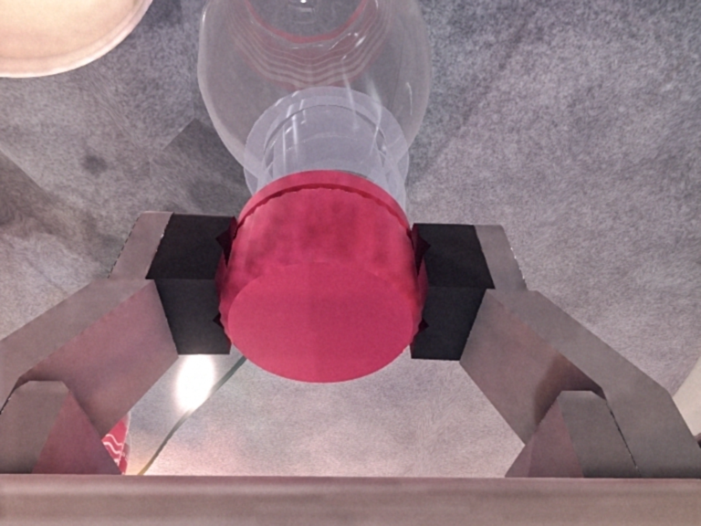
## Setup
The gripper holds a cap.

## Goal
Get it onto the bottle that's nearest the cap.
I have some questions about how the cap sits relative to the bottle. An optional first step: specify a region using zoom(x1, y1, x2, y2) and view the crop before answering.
zoom(170, 60, 500, 390)
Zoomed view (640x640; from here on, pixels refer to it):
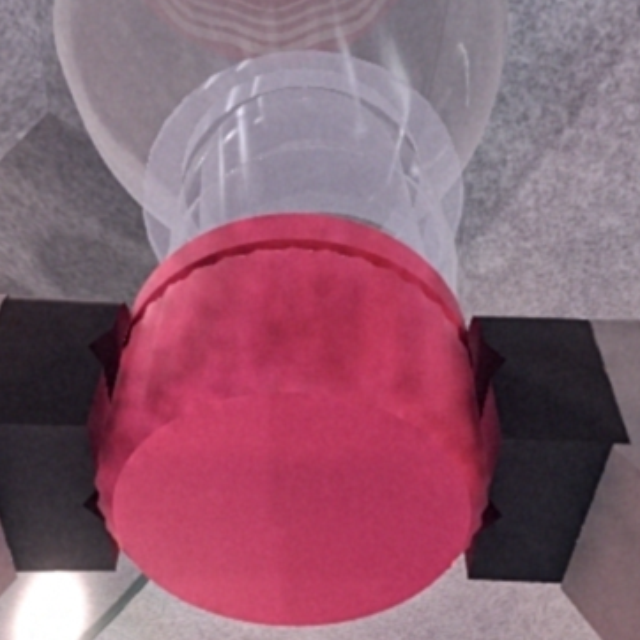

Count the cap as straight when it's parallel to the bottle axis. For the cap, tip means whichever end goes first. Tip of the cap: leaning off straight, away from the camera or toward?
Away

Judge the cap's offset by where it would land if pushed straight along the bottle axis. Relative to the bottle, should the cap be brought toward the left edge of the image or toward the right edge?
It should be brought toward the right edge.

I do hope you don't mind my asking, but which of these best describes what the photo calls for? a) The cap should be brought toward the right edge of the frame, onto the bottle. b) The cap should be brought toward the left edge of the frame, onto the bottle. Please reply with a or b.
a

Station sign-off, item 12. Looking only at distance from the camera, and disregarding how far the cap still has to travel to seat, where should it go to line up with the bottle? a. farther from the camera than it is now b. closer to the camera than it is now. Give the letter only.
b

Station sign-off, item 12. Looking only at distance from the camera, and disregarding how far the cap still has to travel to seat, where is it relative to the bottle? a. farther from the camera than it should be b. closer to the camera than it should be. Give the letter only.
a

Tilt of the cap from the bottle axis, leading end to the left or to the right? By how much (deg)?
4.4° right
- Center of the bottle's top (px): (316, 315)
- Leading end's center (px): (298, 361)
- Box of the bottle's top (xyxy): [172, 191, 457, 417]
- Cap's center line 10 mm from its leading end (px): (296, 438)
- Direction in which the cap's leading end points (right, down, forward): [-0.02, -0.67, 0.74]
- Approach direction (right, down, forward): [-0.10, -0.68, 0.72]
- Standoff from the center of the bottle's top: 1 mm
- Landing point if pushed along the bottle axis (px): (298, 351)
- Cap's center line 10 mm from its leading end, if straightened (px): (305, 439)
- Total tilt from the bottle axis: 4.7°
